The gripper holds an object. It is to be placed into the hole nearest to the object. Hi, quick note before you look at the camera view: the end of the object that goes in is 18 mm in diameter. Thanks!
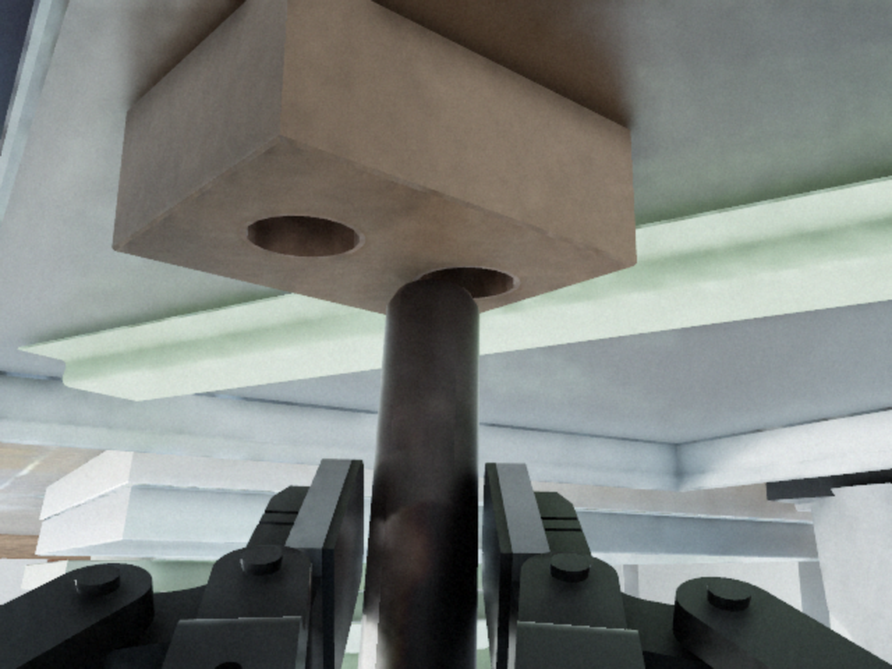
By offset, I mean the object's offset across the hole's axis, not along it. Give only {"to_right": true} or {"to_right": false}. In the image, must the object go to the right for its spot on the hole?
{"to_right": true}
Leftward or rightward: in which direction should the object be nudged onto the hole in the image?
Rightward
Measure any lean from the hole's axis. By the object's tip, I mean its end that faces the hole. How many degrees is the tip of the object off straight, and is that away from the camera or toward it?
12.9°, away from the camera
